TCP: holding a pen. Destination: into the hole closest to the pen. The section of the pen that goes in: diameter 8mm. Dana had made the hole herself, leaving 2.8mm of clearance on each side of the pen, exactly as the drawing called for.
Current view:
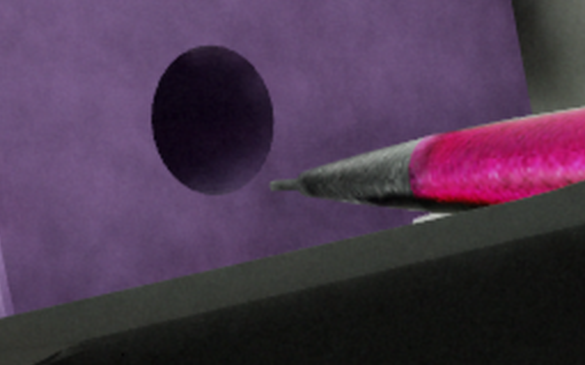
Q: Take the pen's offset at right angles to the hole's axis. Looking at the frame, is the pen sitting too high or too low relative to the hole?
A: Too low
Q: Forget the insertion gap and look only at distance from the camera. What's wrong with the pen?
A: Too far from the camera.
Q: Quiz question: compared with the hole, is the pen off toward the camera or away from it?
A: Away from it
